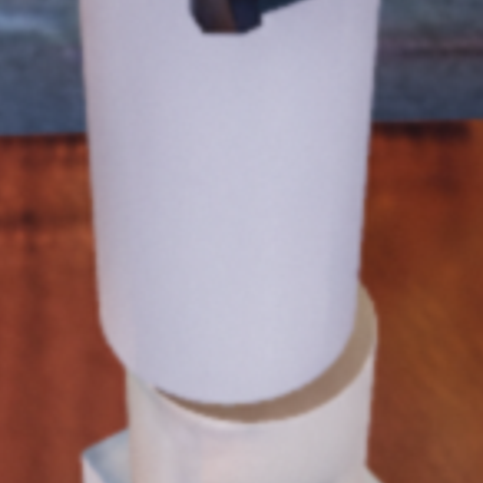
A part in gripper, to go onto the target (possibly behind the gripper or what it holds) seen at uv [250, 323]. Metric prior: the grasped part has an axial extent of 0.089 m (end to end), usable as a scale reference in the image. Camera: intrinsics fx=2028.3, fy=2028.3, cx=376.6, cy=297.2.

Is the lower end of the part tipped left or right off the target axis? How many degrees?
0°
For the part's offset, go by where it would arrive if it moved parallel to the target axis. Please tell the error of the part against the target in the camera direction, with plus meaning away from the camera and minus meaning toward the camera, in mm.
+2.2 mm
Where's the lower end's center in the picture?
[228, 306]
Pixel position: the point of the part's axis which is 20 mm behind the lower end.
[228, 185]
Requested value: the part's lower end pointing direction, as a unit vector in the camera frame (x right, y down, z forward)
[-0.06, 0.67, 0.74]
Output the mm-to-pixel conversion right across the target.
8.6
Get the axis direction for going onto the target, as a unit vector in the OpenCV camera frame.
[-0.06, 0.65, 0.75]
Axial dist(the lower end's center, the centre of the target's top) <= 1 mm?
yes
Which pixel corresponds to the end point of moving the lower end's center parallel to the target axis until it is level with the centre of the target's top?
[228, 309]
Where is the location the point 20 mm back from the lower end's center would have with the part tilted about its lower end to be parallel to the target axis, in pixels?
[228, 188]
